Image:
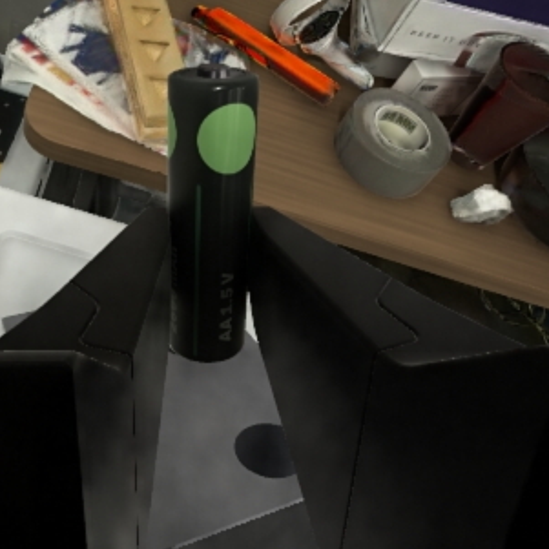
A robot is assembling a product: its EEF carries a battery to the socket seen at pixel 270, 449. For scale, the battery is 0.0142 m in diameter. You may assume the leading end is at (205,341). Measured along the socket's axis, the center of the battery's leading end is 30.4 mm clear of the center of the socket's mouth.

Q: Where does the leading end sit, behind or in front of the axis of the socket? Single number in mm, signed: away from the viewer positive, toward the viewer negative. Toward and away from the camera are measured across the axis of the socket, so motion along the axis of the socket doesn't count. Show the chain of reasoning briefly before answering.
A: Leading end at (205,341), socket at (270,449)
Gap along the axis ≈ 30.4 mm
Pushed straight in, it lands at (202,466)
Its miss has a component of 24.8 px toward the viewer
Scale that way ≈ 3.74 px/mm
Offset = 24.8 / 3.74 = 6.6 mm
Final answer: -6.6
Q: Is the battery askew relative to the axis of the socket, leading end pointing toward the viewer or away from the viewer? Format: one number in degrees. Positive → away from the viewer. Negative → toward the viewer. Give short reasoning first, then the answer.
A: Leading end at (205,341)
50 mm back along its center line: (213,70)
If it were straight, that would be at (211,69)
The difference has a component of 0.2 px toward the viewer
At about 1.37 px/mm, that's 0.2 / 1.37 = 0.1 mm
Its rear end leans asin(0.1 / 50) = 0° that way
Final answer: 0
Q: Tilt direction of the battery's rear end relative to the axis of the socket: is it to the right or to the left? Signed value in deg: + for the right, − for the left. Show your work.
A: Leading end at (205,341)
50 mm back along its center line: (213,70)
If it were straight, that would be at (211,69)
The difference has a component of 1.2 px to the right
At about 6.5 px/mm, that's 1.2 / 6.5 = 0.2 mm
Its rear end leans asin(0.2 / 50) = 0° that way
Final answer: 0
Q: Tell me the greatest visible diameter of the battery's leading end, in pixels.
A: 77
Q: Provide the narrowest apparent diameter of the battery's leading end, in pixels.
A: 46
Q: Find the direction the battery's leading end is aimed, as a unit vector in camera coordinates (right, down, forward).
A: [0.01, 0.93, 0.37]
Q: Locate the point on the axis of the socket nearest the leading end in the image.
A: (279,326)
